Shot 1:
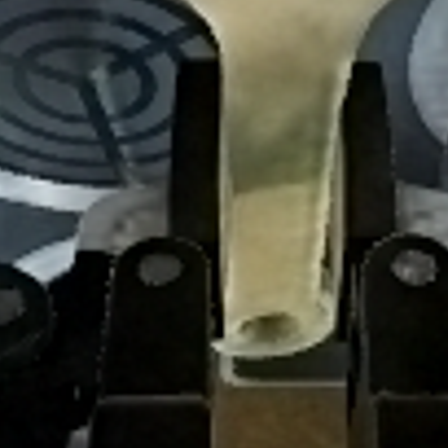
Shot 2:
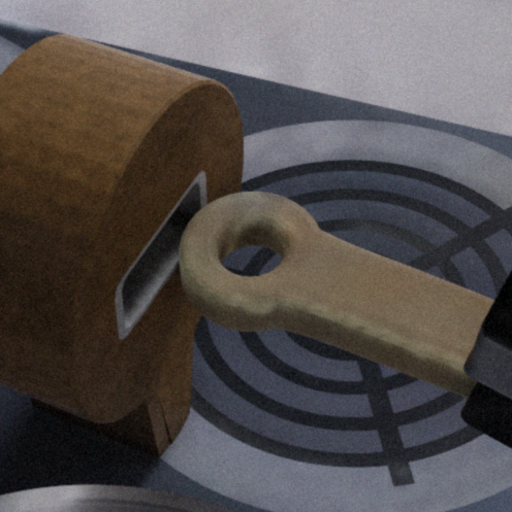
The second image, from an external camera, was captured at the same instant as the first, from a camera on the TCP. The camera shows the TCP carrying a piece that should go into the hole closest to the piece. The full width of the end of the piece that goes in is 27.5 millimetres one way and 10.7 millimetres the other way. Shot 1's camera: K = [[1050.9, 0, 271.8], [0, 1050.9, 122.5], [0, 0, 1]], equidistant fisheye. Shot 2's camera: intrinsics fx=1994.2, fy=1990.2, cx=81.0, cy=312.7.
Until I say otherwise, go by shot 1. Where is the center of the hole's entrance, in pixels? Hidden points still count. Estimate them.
[305, 350]
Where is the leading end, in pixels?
[265, 338]
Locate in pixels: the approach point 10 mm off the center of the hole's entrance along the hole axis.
[308, 331]
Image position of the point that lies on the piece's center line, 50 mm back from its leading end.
[274, 206]
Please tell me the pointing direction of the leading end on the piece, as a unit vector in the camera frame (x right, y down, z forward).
[-0.04, 0.62, 0.78]
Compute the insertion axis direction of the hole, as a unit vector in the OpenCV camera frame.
[-0.03, 0.57, 0.82]
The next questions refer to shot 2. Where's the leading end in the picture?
[187, 235]
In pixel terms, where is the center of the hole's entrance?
[162, 254]
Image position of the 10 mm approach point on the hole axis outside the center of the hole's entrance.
[209, 271]
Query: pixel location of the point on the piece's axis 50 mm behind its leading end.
[426, 332]
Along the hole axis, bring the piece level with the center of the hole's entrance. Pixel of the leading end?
[184, 234]
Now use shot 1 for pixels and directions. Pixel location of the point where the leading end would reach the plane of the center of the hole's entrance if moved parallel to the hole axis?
[265, 339]
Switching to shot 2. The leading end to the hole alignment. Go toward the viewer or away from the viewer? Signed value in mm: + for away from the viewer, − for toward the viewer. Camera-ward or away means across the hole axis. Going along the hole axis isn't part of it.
-7
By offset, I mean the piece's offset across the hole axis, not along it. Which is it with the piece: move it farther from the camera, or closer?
Move it closer to the camera, 7 mm.
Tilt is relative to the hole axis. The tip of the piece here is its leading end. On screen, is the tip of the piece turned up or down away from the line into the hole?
up
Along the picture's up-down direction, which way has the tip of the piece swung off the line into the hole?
Upward
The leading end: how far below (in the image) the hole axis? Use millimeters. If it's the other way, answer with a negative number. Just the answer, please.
-5
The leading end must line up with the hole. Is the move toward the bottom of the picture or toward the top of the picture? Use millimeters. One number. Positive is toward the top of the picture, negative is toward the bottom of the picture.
-5
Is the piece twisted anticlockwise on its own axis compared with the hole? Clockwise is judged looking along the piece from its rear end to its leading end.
Yes
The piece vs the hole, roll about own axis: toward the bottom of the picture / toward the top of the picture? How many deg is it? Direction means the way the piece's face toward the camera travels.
Down, 7.1°
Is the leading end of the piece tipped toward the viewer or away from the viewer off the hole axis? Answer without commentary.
Toward
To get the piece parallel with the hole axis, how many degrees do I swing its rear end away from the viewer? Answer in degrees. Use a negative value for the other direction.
-2.7
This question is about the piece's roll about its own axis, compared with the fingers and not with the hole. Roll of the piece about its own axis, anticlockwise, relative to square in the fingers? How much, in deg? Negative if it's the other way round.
7.2
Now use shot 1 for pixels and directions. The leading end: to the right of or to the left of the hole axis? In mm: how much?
Left, 9 mm
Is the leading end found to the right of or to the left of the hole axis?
Left
